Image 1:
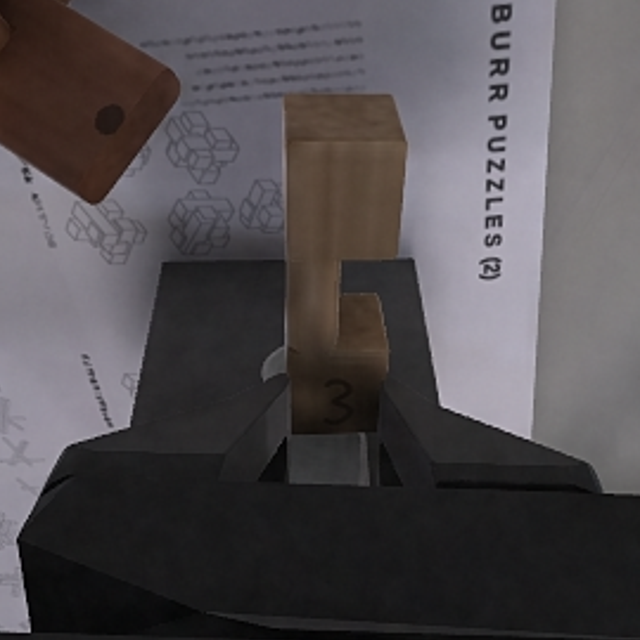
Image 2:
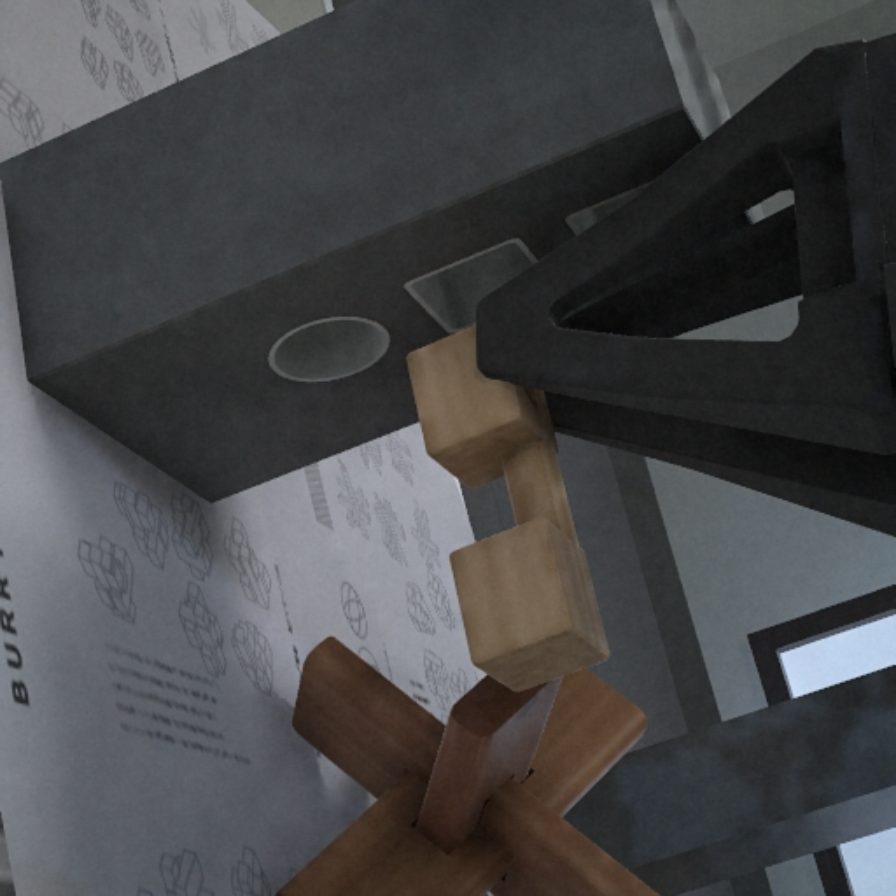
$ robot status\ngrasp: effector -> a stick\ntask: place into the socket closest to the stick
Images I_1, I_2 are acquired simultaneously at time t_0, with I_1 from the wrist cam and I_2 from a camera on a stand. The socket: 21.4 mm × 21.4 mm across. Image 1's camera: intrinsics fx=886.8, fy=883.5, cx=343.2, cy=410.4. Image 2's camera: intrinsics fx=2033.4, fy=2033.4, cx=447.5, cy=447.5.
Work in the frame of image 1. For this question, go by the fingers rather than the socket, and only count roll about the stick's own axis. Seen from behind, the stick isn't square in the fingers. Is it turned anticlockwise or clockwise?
anticlockwise
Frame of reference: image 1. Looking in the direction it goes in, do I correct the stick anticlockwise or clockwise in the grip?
clockwise
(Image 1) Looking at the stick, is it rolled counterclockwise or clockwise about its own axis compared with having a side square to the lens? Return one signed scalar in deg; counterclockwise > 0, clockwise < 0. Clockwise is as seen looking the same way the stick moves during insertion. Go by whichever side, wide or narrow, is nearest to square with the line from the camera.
5.6
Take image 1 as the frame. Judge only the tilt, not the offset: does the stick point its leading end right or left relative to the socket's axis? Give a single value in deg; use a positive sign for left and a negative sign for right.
1.5
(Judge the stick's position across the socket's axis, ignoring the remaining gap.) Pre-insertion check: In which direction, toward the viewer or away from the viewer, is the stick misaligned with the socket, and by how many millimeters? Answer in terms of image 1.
Away from the viewer, 4 mm
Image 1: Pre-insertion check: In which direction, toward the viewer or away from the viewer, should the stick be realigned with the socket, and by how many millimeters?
Toward the viewer, 4 mm
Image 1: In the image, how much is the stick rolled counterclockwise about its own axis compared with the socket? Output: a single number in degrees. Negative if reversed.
2.5
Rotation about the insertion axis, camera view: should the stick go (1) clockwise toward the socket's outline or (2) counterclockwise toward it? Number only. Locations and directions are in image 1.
1
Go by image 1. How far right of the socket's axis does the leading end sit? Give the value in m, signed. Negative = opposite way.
0.004
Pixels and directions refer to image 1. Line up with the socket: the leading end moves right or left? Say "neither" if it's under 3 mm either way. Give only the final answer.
left
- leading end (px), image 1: (332, 404)
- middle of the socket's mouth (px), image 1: (312, 469)
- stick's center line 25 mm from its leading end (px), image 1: (335, 305)
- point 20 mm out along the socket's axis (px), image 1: (311, 400)
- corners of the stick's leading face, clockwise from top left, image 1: (285, 376), (372, 374), (382, 435), (288, 438)
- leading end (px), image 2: (470, 353)
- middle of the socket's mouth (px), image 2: (483, 287)
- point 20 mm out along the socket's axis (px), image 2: (506, 378)
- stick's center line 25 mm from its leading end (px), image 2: (498, 472)
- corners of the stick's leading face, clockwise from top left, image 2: (403, 352), (495, 313), (536, 354), (447, 391)
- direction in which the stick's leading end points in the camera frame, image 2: [-0.19, -0.86, 0.47]
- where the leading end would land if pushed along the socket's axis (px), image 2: (454, 286)
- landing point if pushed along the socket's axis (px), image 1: (332, 454)
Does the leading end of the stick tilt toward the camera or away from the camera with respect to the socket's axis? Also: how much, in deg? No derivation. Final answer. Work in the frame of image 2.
1.3° away
